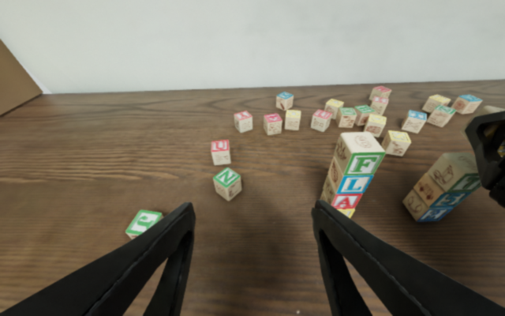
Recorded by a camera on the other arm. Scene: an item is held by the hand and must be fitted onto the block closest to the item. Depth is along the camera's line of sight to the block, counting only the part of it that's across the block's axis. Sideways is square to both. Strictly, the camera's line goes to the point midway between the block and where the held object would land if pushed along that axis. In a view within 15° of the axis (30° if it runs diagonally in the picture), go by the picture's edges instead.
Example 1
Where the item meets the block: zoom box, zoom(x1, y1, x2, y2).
zoom(385, 90, 505, 210)
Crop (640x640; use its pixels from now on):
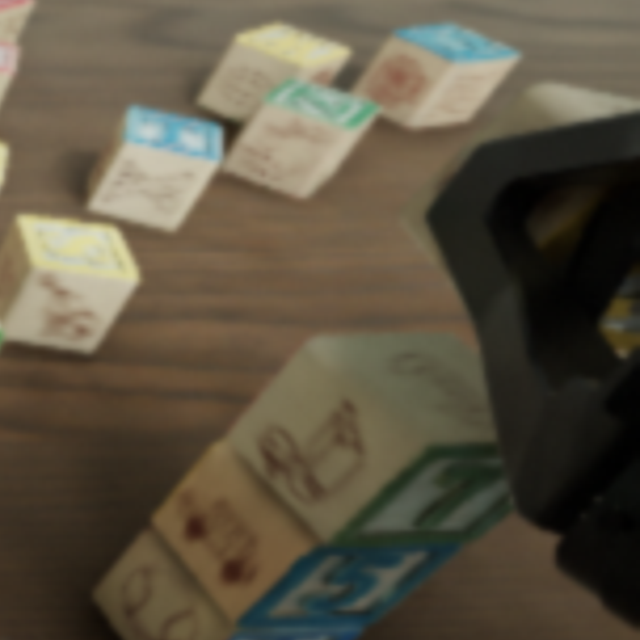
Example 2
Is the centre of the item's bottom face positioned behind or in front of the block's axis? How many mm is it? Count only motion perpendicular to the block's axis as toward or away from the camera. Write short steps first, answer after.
Leading end at (517, 285), block at (445, 383)
Gap along the axis ≈ 19.7 mm
Pushed straight on, it lands at (438, 366)
Its miss has a component of 14.3 px away from the viewer
Scale that way ≈ 2.92 px/mm
Offset = 14.3 / 2.92 = 4.9 mm
Answer: 4.9 mm behind
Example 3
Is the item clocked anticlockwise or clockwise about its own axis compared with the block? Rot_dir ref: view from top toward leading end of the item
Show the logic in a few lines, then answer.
Across its leading end, its midline runs from (425, 263) to (611, 308)
Matched to the block, that would run from (442, 281) to (590, 290)
So it's rolled about 20° clockwise
Answer: Clockwise
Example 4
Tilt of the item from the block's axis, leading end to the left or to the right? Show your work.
Leading end at (517, 285)
10 mm back along its center line: (570, 241)
If it were straight, that would be at (561, 240)
The difference has a component of 8.0 px to the right
At about 8.1 px/mm, that's 8.0 / 8.1 = 1.0 mm
Its top leans asin(1.0 / 10) = 6° that way, so its leading end points to the left
Answer: Left
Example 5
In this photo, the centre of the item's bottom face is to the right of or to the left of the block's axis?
Left
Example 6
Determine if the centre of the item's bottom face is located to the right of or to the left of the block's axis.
Left
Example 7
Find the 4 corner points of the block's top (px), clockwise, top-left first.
(308, 333), (453, 328), (598, 439), (435, 445)
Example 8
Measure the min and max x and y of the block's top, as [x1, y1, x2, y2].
[308, 328, 598, 445]
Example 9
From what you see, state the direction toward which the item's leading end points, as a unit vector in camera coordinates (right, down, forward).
[-0.09, 0.71, 0.70]
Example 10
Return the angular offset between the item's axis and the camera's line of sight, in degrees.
70
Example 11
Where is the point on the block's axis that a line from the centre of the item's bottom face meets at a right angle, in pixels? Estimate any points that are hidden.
(525, 302)
